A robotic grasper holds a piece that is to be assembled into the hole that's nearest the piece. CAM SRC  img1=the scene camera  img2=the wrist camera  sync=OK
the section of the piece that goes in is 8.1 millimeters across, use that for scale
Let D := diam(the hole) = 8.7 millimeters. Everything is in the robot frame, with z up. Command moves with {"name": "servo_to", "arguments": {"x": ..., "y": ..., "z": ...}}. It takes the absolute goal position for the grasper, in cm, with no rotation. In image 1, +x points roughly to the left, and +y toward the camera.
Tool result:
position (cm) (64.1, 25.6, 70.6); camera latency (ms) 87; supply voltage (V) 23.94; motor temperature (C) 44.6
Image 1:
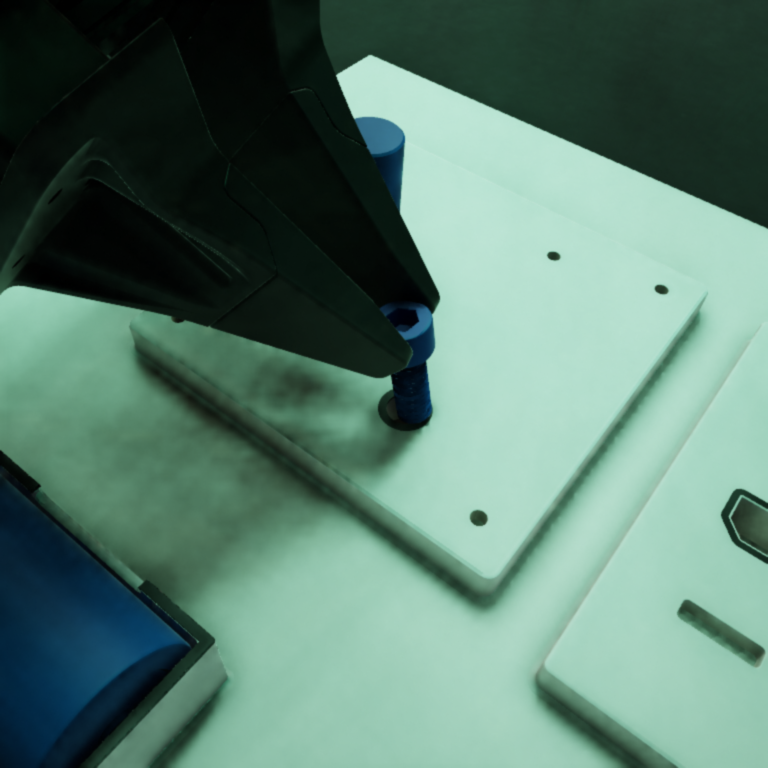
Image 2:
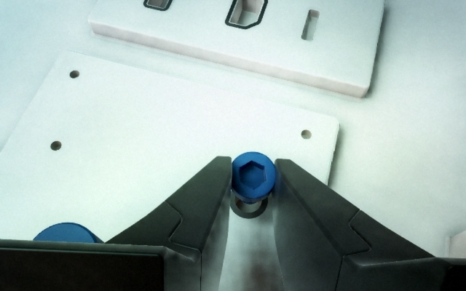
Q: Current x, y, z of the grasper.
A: (64.1, 25.6, 70.6)

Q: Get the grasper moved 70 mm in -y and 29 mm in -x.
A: {"name": "servo_to", "arguments": {"x": 61.2, "y": 18.6, "z": 70.6}}

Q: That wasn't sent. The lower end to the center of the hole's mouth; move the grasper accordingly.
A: {"name": "servo_to", "arguments": {"x": 64.3, "y": 25.5, "z": 70.5}}

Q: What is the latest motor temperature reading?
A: 44.6 C
